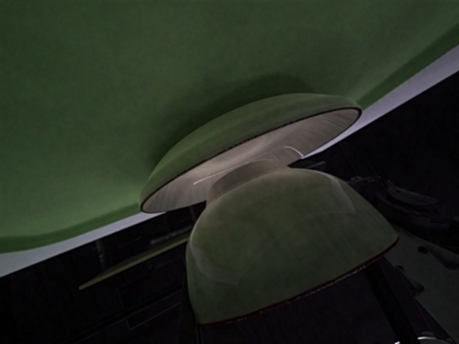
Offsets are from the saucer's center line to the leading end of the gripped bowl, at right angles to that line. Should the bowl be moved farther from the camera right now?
Yes
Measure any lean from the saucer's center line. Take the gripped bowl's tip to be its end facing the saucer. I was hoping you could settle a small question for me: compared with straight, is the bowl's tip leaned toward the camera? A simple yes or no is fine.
No
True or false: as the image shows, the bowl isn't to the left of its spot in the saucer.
False
